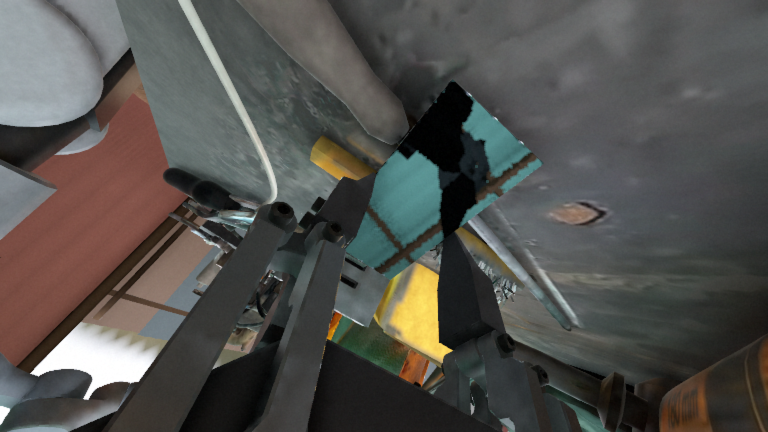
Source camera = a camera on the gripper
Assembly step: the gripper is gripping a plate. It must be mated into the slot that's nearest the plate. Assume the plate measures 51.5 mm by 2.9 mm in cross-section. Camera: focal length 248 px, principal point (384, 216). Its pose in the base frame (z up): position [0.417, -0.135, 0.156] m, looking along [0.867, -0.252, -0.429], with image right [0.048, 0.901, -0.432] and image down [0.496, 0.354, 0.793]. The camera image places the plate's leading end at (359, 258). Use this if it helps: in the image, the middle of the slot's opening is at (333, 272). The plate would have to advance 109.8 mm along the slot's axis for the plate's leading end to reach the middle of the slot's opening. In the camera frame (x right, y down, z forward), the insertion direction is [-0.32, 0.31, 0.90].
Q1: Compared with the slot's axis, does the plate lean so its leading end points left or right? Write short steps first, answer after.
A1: Leading end at (359, 258)
50 mm back along its center line: (407, 211)
If it were straight, that would be at (383, 241)
The difference has a component of 28.9 px right
At about 1.88 px/mm, that's 28.9 / 1.88 = 15.4 mm
Its tail end leans asin(15.4 / 50) = 18° that way, so its leading end points left
Answer: left
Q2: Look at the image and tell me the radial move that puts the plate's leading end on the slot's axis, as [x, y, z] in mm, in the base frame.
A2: [-1.0, -2.3, -1.4]
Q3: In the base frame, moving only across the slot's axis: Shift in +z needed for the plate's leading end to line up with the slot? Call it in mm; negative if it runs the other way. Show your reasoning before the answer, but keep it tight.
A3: Move right ≈ -1.6 mm, along [0.36, 0.82, -0.46]
Move down in the image ≈ -2.4 mm, along [0.18, 0.42, 0.89]
z: -1.6 × -0.46 + -2.4 × 0.89 = -1.4 mm
Answer: -1.4
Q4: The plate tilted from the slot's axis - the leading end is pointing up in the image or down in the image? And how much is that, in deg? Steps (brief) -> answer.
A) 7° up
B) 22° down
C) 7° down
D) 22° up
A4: Leading end at (359, 258)
50 mm back along its center line: (407, 211)
If it were straight, that would be at (383, 241)
The difference has a component of 35.6 px up in the image
At about 1.92 px/mm, that's 35.6 / 1.92 = 18.5 mm
Its tail end leans asin(18.5 / 50) = 22° that way, so its leading end points down in the image
Answer: B
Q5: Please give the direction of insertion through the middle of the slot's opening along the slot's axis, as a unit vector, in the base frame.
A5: [0.92, -0.40, 0.00]
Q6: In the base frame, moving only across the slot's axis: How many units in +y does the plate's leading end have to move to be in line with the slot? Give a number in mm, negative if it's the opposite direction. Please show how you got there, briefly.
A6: Move right ≈ -1.6 mm, along [0.36, 0.82, -0.46]
Move down in the image ≈ -2.4 mm, along [0.18, 0.42, 0.89]
y: -1.6 × 0.82 + -2.4 × 0.42 = -2.3 mm
Answer: -2.3
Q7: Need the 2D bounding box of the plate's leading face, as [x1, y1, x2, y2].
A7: [325, 235, 390, 279]
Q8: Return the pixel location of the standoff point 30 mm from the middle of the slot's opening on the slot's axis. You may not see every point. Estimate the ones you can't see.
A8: (338, 269)
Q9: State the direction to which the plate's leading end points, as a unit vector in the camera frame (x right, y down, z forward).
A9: [-0.57, 0.59, 0.57]
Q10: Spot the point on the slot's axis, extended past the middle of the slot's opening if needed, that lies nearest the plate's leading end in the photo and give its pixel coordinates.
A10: (356, 254)
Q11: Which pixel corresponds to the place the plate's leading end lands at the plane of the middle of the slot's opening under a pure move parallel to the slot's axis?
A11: (335, 275)
